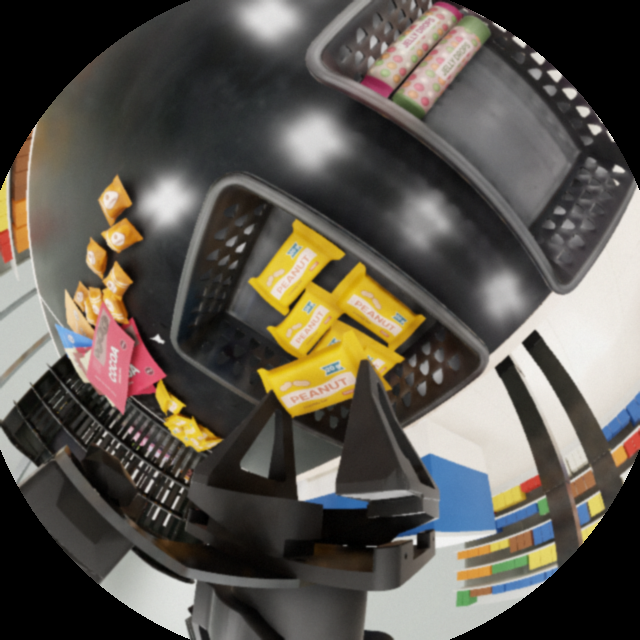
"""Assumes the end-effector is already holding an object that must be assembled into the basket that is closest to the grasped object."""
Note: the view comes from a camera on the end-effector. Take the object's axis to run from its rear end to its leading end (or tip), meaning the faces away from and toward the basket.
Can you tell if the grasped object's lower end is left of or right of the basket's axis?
right

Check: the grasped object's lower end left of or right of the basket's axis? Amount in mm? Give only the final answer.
right, 9.7 mm

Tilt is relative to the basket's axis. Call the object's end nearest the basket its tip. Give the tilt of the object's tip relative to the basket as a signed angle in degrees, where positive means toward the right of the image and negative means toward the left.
+5°

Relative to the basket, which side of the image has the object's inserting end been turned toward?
Right

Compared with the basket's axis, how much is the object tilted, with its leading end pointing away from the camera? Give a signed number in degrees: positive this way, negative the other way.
6
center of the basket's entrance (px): x=308, y=360
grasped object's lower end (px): x=319, y=376
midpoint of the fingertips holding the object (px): x=320, y=378
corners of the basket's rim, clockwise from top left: x=224, y=177, x=486, y=362, x=355, y=450, x=174, y=347
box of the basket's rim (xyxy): [174, 177, 486, 450]
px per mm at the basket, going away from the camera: 1.1
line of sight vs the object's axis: 40°
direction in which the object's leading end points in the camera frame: [0.23, -0.40, 0.89]
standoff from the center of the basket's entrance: 9.5 mm
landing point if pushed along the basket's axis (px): x=322, y=365
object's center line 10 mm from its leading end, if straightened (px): x=316, y=388
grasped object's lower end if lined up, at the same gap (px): x=304, y=370
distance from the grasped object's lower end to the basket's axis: 9.8 mm
